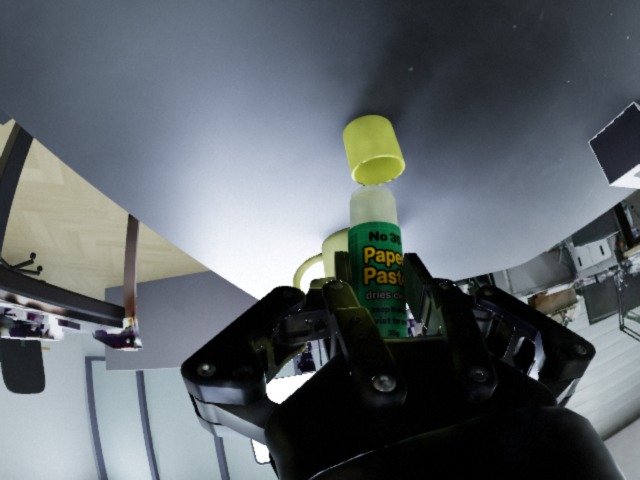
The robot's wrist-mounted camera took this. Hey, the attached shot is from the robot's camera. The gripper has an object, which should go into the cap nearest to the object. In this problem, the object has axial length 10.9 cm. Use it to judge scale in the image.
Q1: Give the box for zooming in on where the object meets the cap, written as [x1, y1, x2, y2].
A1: [260, 110, 510, 360]
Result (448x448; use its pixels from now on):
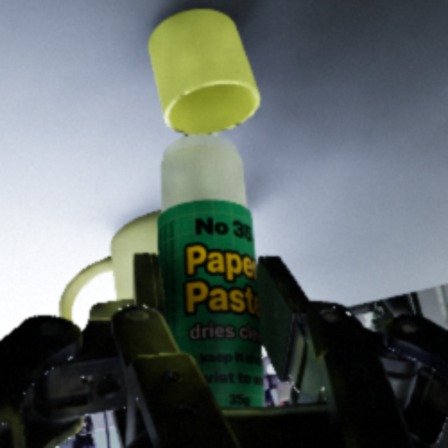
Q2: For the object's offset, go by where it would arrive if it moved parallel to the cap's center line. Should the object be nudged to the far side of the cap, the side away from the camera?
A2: No
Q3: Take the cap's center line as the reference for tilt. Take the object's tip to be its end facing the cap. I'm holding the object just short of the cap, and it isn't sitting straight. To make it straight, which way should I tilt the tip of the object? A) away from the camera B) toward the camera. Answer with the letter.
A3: B
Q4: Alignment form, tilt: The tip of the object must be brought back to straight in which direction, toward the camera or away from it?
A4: The tip must be brought back 5° toward the camera.
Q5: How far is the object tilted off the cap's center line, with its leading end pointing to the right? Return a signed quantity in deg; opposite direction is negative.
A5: 8
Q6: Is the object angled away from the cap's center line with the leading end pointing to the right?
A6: yes
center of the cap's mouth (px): (212, 109)
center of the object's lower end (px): (200, 153)
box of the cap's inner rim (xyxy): [168, 83, 256, 133]
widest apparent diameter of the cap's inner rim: 90 px
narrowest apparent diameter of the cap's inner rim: 46 px
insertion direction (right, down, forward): [-0.14, -0.93, 0.35]
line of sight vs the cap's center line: 60°
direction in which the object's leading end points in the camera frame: [0.02, -0.92, 0.40]
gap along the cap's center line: 4.7 mm
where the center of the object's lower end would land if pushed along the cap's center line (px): (197, 141)
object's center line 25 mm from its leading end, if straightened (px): (216, 222)
